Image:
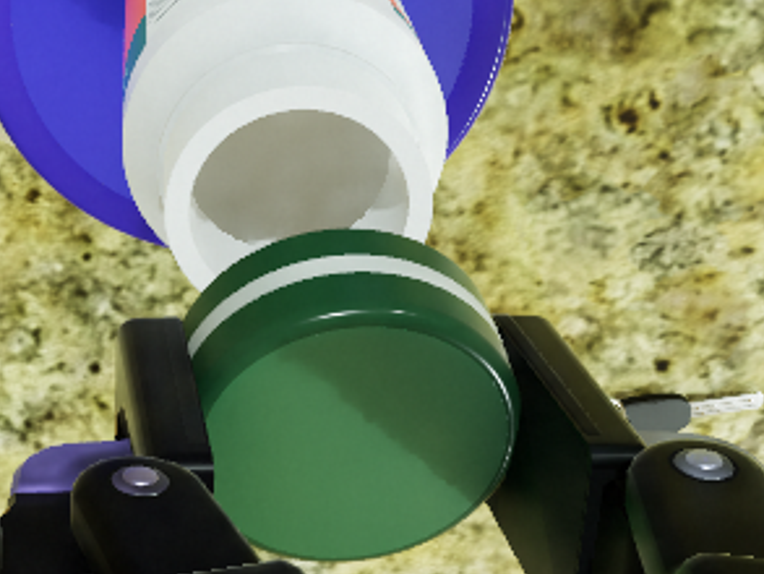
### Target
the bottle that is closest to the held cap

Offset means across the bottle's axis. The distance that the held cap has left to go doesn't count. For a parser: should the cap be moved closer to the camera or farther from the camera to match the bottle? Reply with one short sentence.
It should be moved closer to the camera.
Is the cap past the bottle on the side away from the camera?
Yes
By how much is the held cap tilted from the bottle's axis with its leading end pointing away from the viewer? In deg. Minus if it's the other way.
-7
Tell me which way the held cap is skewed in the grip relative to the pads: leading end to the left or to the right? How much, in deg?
0°
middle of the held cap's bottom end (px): (332, 361)
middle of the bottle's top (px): (298, 211)
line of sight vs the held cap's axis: 41°
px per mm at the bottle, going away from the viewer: 6.3
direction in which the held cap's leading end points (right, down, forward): [-0.04, -0.56, 0.83]
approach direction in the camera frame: [-0.01, -0.46, 0.89]
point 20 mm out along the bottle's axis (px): (314, 282)
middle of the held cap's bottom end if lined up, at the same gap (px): (328, 349)
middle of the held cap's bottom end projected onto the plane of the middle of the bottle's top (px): (301, 221)
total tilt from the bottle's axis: 7°
